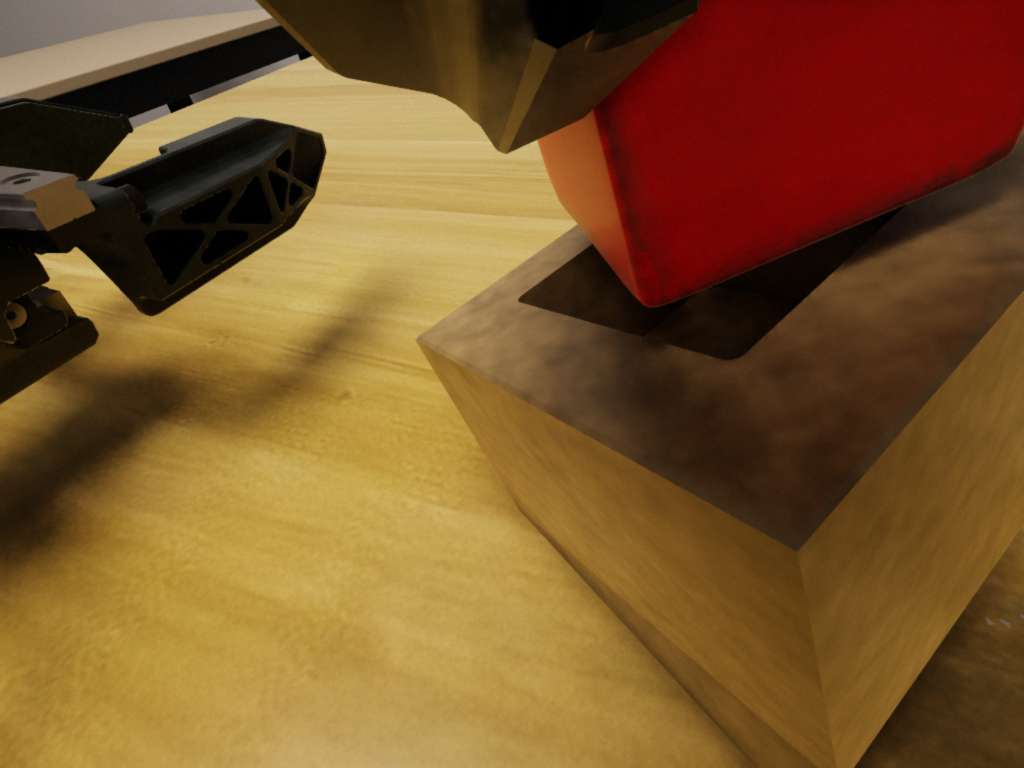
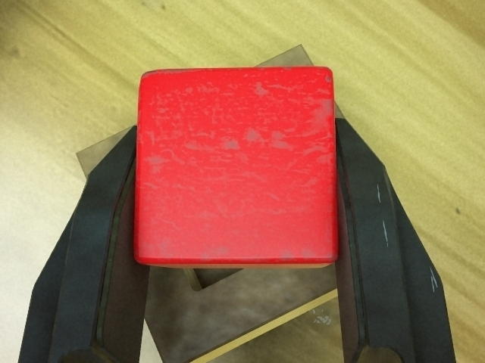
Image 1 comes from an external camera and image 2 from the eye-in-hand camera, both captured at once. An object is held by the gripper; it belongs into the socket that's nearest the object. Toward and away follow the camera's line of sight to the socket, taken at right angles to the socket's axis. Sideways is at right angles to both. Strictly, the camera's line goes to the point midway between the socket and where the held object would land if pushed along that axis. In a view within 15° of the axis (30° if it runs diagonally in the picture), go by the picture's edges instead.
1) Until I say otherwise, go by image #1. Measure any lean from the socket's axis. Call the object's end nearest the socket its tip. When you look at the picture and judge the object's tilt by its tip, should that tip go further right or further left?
The tip should go further right.
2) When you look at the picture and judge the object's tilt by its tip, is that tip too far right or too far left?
The tip is too far left.
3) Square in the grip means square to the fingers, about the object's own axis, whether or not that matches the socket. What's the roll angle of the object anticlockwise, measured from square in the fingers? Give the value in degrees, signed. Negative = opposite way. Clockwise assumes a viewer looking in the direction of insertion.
-1
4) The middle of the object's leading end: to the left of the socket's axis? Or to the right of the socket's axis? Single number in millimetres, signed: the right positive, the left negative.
+5
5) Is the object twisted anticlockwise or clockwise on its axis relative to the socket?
Clockwise
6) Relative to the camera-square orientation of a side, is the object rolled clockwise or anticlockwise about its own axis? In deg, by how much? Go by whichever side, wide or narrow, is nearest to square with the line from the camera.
26° anticlockwise
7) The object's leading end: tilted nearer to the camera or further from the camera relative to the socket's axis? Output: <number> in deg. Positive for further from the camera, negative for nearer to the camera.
+5
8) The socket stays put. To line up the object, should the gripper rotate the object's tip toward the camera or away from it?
Rotate the tip 5° toward the camera.
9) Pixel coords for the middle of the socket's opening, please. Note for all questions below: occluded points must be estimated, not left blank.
(699, 243)
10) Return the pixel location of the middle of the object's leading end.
(731, 185)
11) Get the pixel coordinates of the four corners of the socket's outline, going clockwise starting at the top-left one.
(514, 300), (680, 179), (945, 168), (734, 363)
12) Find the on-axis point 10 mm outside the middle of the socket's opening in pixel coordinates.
(684, 176)
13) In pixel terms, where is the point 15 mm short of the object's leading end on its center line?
(719, 63)
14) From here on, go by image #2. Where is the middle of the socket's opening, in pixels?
(230, 193)
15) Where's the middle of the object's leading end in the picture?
(246, 192)
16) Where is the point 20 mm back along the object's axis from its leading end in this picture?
(241, 179)
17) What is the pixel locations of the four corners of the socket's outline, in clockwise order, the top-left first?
(135, 163), (263, 100), (331, 225), (194, 293)
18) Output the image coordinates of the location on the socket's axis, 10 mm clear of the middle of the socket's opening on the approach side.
(225, 183)
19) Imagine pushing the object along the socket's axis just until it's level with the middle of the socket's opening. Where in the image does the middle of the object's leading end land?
(248, 198)
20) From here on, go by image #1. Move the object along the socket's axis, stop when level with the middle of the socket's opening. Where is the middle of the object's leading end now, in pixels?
(739, 231)
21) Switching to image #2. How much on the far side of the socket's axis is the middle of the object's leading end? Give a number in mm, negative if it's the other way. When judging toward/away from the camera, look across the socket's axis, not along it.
-3
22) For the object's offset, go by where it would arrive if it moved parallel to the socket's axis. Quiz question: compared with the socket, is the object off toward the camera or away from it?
Toward it
